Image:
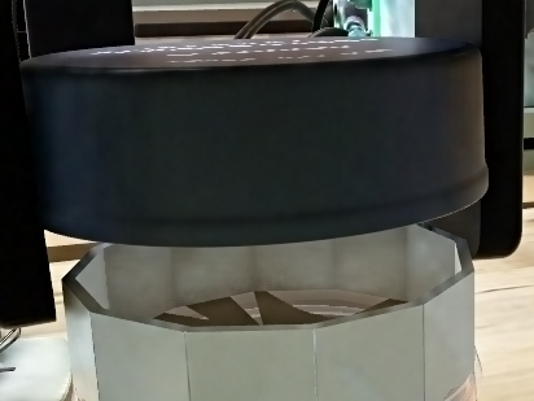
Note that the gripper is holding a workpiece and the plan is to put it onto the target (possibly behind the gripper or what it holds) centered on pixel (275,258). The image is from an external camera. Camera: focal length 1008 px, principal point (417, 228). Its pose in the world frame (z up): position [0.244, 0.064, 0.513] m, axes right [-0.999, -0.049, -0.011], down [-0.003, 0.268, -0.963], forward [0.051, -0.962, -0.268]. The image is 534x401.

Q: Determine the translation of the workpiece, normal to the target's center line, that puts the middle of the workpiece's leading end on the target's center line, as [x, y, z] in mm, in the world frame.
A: [-1.8, 4.3, 0.0]

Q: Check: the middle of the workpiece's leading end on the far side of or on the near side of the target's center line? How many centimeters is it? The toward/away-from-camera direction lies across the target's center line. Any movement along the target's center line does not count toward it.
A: 0.46 cm to the far side

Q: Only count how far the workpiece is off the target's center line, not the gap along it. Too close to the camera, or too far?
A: Too far.

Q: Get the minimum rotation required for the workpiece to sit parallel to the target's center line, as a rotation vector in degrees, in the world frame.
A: [-2, -1, 0]

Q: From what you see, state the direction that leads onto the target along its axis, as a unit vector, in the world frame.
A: [0.00, 0.00, -1.00]

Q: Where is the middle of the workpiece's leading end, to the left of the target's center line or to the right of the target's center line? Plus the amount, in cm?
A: 0.09 cm left

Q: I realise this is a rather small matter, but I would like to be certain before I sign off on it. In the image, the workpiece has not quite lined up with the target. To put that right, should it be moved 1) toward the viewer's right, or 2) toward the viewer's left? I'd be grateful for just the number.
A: 1

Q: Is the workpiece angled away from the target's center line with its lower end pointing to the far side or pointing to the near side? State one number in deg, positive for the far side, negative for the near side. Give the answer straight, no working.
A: -2

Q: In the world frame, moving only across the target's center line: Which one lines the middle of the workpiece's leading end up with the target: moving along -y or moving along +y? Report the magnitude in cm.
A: 0.43 cm +y

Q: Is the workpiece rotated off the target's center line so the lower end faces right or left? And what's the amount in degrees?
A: 1° right

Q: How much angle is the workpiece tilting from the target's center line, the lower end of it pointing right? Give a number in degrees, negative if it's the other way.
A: 1
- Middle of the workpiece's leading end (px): (264, 190)
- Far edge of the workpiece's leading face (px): (263, 155)
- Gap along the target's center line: 0.68 cm
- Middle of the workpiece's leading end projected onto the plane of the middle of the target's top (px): (267, 247)
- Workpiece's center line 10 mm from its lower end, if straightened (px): (259, 104)
